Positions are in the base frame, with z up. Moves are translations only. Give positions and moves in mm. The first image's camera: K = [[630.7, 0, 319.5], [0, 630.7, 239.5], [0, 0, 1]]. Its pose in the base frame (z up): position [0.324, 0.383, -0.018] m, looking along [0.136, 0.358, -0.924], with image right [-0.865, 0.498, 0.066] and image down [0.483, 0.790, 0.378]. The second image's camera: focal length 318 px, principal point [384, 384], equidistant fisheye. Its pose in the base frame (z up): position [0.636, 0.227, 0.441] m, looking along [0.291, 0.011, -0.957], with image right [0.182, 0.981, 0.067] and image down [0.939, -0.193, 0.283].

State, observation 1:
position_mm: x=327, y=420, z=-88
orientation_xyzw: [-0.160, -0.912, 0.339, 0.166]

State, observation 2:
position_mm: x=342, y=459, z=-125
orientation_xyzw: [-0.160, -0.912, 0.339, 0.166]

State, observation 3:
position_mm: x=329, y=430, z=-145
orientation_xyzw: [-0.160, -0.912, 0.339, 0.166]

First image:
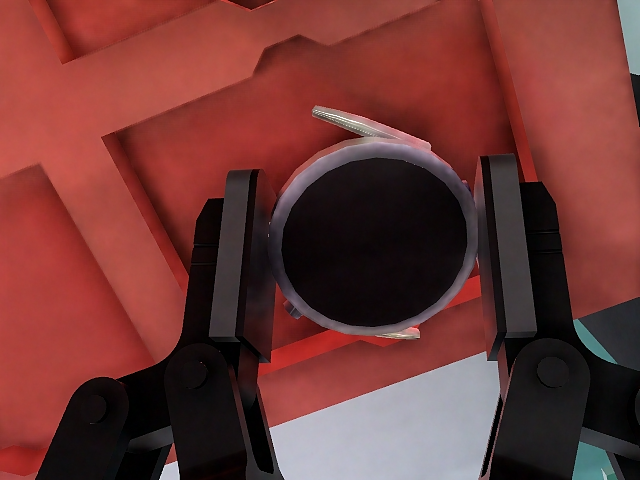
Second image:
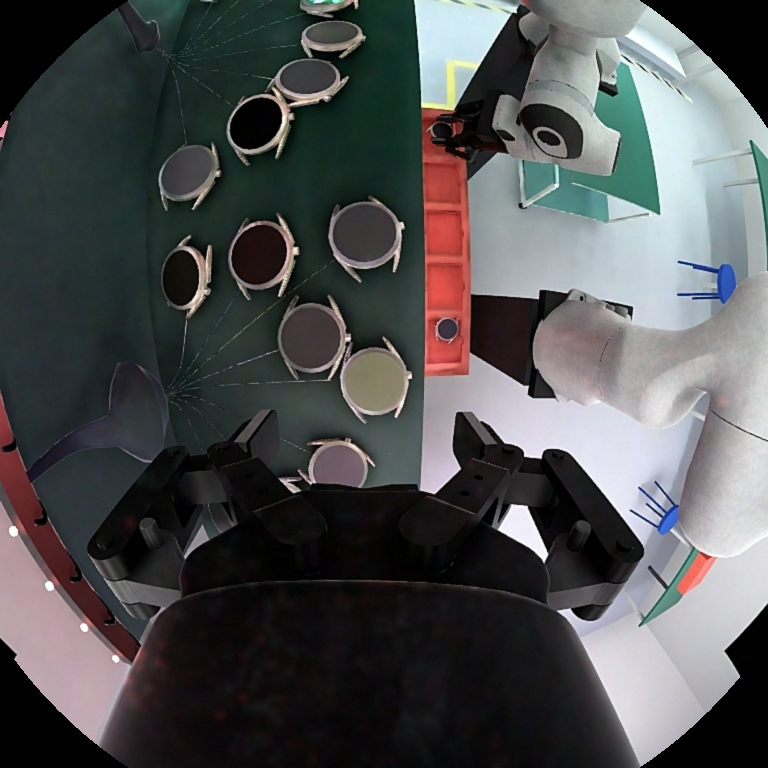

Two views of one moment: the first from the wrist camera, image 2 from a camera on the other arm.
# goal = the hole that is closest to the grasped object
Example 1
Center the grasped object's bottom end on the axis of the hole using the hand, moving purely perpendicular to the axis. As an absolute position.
x=332, y=426, z=-145
